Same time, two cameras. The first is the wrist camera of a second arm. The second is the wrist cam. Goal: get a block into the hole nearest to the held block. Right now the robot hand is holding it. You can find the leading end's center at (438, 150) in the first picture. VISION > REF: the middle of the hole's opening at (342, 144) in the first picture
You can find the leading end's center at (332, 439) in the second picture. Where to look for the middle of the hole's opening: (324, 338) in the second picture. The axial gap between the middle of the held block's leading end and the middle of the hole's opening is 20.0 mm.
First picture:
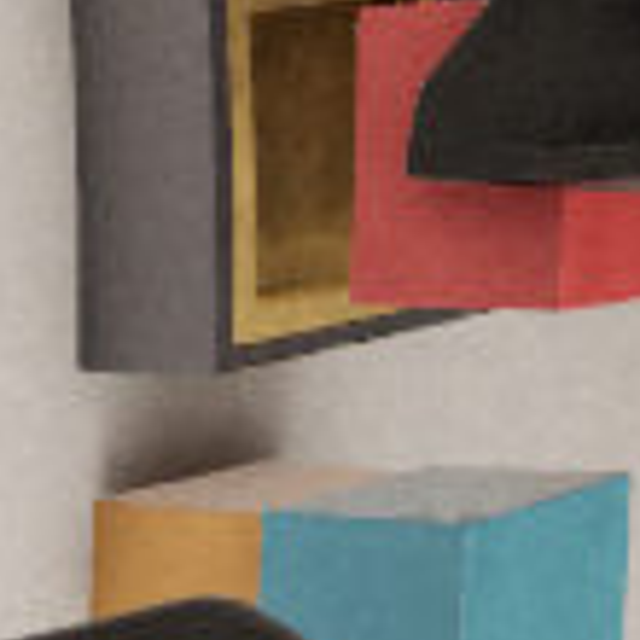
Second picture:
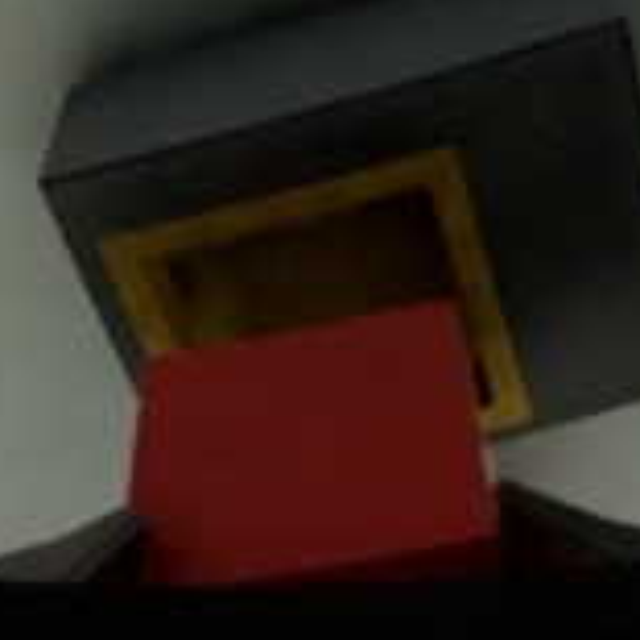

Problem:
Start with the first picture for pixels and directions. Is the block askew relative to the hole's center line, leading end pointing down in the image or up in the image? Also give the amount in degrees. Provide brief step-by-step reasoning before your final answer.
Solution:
Leading end at (438, 150)
10 mm back along its center line: (488, 149)
If it were straight, that would be at (489, 146)
The difference has a component of 2.7 px down in the image
At about 7.39 px/mm, that's 2.7 / 7.39 = 0.4 mm
Its rear end leans asin(0.4 / 10) = 2° that way, so its leading end points up in the image
So: 2° up

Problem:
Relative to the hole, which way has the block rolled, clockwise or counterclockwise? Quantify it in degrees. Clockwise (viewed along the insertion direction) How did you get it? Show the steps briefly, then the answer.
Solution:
Across its leading end, its midline runs from (432, 295) to (441, 6)
Matched to the hole, that would run from (437, 294) to (436, 6)
So it's rolled about 3° clockwise
So: 3° clockwise
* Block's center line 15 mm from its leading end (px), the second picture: (336, 520)
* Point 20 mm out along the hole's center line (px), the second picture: (328, 428)
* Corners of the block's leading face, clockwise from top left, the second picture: (144, 356), (453, 295), (501, 505), (228, 555)
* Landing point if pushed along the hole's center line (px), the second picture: (327, 348)
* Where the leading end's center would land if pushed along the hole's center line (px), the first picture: (342, 158)
